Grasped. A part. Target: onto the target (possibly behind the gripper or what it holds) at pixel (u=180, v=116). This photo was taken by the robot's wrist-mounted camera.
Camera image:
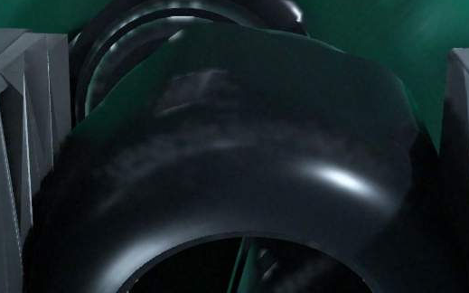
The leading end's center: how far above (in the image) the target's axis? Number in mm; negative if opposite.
-7.0
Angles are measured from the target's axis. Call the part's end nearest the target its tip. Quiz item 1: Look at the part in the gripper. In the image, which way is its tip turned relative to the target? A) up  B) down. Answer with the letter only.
A
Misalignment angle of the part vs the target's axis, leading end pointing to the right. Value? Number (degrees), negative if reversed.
+1
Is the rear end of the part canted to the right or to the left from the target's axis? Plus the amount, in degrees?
Left, 1°
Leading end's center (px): (251, 187)
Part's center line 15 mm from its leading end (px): (250, 270)
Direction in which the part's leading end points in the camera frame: [-0.01, -0.40, 0.92]
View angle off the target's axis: 7°
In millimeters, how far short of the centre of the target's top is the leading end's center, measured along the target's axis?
Can't tell exactly when looking along the axis: about 1 to 12 mm. A look from the side would help.
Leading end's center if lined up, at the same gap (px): (173, 125)
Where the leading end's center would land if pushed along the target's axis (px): (250, 172)
